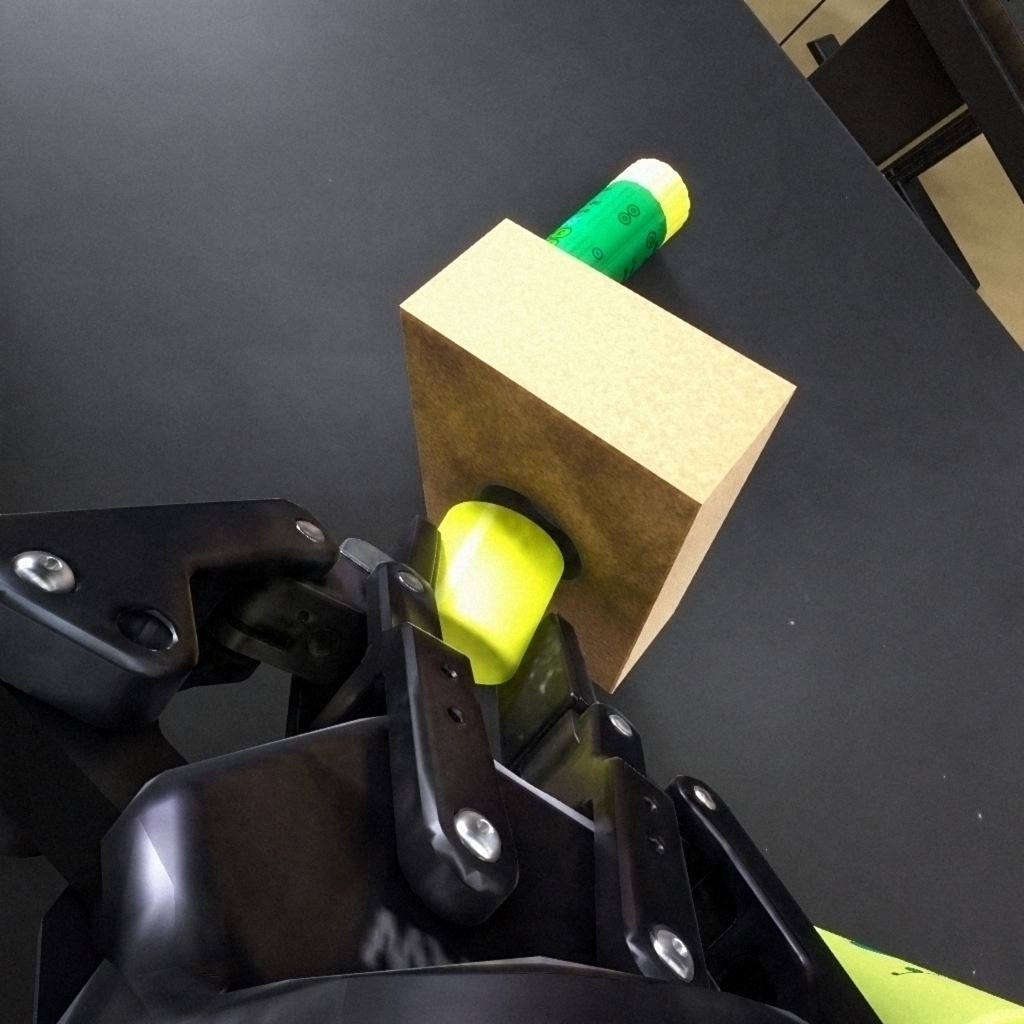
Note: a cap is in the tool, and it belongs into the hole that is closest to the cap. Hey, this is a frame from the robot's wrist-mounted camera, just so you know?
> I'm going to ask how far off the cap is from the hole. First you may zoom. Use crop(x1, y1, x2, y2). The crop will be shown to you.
crop(360, 390, 670, 700)
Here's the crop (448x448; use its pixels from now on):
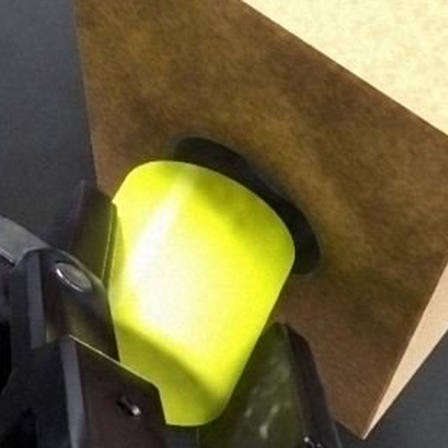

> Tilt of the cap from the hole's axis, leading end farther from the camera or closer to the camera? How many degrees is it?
farther, 10°

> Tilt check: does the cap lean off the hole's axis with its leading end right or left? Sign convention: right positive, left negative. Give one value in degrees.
-13

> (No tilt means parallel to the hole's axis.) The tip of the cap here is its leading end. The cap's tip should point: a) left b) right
b

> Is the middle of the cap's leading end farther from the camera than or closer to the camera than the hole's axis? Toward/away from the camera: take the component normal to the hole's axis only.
closer

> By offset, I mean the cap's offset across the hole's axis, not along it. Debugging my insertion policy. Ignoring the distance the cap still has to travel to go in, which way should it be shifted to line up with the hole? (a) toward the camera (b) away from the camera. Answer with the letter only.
b
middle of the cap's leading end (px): (207,224)
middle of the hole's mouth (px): (244,207)
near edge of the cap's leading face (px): (239,182)
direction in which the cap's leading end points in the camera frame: [0.40, -0.74, 0.55]
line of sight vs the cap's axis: 59°
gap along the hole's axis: 8.6 mm
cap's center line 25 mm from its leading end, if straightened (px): (105,334)
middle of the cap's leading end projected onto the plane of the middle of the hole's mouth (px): (240,188)
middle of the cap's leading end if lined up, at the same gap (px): (212,242)
